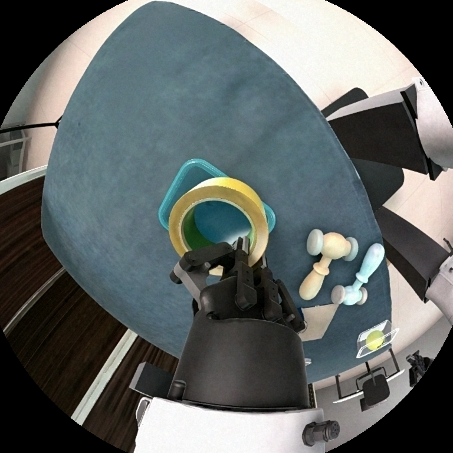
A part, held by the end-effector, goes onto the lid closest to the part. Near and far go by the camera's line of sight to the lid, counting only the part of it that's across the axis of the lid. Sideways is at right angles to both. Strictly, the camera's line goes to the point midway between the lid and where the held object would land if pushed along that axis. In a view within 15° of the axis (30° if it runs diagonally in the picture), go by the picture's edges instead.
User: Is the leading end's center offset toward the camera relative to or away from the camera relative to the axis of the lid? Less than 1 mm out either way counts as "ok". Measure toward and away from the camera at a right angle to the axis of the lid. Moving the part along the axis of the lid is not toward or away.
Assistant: Toward
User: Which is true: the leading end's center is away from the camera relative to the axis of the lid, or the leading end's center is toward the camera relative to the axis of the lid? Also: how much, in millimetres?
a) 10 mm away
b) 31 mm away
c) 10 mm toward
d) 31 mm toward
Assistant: c
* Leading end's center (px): [223, 218]
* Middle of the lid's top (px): [212, 219]
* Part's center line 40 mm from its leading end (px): [217, 233]
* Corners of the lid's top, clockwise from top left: [190, 155], [280, 219], [230, 271], [155, 221]
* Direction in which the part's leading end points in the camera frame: [0.13, -0.43, 0.90]
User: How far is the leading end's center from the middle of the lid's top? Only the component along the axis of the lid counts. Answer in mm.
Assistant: Can't tell exactly from this far: probably 0 to 9 mm. A closer look would settle it.
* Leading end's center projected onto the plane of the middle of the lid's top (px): [223, 217]
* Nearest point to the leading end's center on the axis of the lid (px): [211, 221]
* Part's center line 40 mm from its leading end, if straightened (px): [217, 233]
